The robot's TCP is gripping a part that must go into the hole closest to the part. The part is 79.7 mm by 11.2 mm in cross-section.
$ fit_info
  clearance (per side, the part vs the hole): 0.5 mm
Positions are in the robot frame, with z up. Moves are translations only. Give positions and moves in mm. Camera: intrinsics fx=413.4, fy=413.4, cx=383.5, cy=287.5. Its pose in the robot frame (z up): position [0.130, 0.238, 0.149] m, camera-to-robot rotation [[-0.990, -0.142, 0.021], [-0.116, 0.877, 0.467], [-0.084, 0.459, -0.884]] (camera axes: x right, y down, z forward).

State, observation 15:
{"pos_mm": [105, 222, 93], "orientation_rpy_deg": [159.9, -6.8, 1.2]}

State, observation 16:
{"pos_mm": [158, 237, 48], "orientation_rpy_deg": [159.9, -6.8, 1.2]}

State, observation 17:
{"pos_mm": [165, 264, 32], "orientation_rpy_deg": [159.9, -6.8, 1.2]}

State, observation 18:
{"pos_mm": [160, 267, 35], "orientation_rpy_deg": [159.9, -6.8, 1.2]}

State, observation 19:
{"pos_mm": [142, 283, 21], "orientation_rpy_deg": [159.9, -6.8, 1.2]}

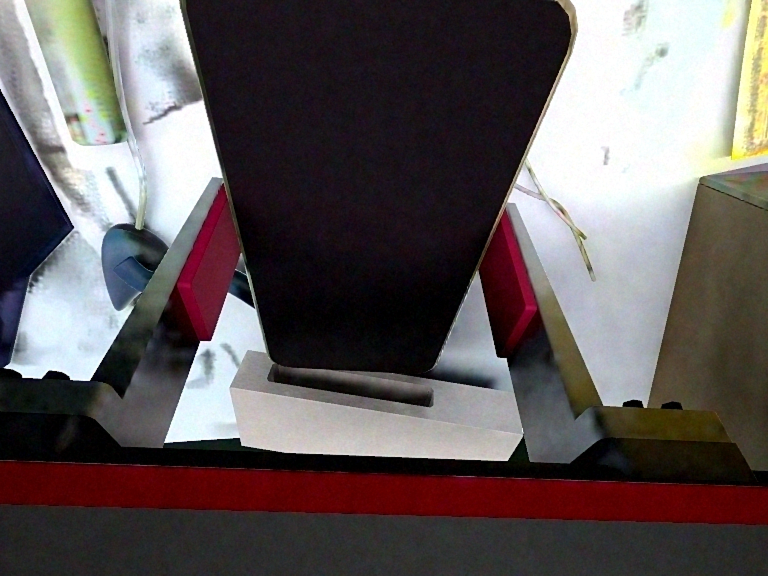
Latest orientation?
[159.9, -6.8, 1.2]
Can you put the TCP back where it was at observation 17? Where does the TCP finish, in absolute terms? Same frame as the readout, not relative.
[165, 264, 32]
